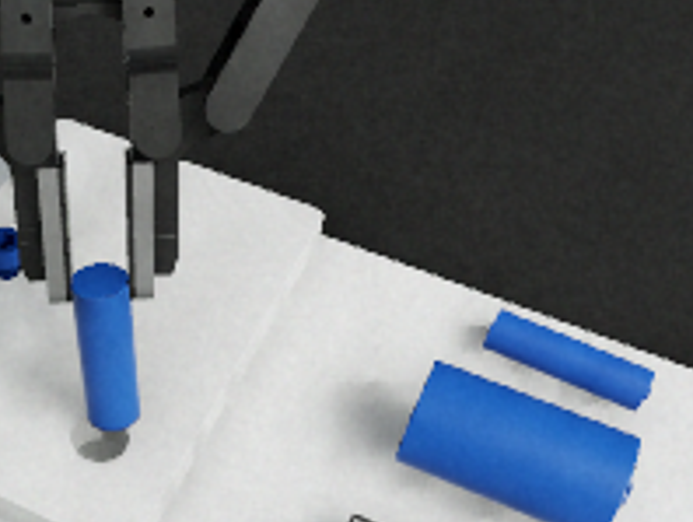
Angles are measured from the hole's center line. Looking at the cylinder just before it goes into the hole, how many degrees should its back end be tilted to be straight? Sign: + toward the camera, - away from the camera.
+12°

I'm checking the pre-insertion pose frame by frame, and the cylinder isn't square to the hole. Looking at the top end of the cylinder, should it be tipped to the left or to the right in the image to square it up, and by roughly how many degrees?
To the right, about 5°

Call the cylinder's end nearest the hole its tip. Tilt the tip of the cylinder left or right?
Left

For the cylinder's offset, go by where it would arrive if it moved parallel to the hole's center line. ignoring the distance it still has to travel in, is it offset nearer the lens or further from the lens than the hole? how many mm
further from the lens, 5.0 mm

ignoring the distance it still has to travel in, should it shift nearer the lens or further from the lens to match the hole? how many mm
nearer the lens, 5.0 mm

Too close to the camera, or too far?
Too far.

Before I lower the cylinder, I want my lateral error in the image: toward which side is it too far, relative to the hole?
The right.

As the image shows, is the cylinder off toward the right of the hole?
Yes

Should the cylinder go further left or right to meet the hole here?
left
